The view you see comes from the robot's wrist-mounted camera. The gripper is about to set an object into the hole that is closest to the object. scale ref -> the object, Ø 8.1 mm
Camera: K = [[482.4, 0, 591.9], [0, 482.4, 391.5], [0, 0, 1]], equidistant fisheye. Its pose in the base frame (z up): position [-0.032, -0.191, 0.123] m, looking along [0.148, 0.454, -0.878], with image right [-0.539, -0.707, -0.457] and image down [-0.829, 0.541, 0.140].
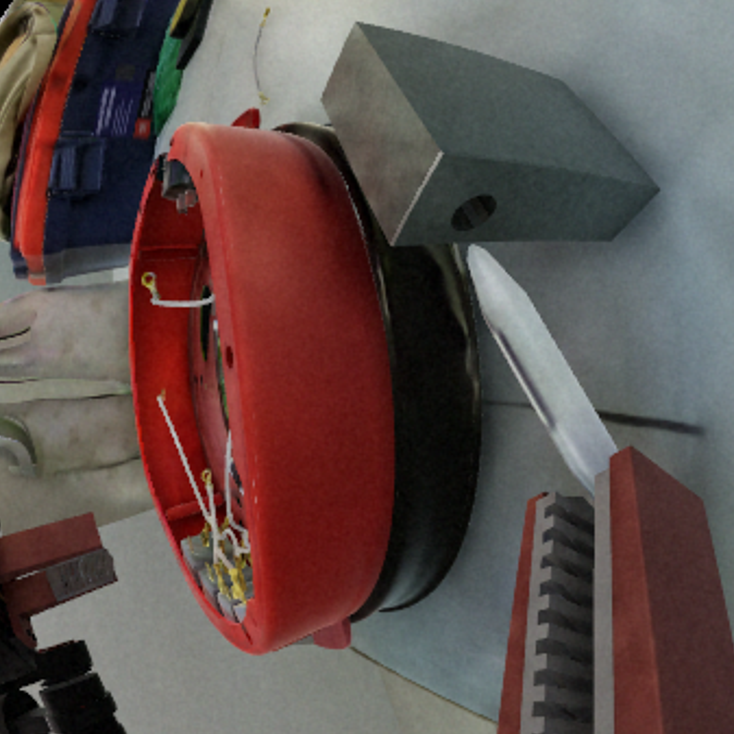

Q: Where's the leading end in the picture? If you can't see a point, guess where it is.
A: (471, 245)
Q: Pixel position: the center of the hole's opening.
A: (474, 213)
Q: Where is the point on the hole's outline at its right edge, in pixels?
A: (496, 199)
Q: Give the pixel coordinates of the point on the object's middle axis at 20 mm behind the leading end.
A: (524, 339)
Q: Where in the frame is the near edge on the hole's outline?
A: (466, 200)
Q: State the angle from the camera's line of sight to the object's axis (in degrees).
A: 61
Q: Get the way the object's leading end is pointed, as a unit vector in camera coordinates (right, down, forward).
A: [-0.51, -0.86, 0.11]
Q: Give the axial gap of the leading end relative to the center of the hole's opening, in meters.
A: 0.0041
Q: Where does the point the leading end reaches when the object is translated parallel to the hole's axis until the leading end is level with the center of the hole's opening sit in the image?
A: (461, 229)
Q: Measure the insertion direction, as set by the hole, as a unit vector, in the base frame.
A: [1.00, 0.00, 0.00]
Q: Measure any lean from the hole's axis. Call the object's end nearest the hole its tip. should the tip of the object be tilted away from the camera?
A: yes
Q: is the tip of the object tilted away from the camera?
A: no
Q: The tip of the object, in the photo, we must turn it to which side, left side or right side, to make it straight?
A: left
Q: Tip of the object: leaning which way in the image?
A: Right
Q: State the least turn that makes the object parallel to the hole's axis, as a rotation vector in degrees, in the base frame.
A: [0, 1, 3]
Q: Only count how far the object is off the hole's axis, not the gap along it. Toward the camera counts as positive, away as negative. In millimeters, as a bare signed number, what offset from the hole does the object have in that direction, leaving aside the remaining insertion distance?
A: -2.2
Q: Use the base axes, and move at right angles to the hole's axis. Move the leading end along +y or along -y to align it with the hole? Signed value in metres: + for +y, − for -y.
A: -0.0041
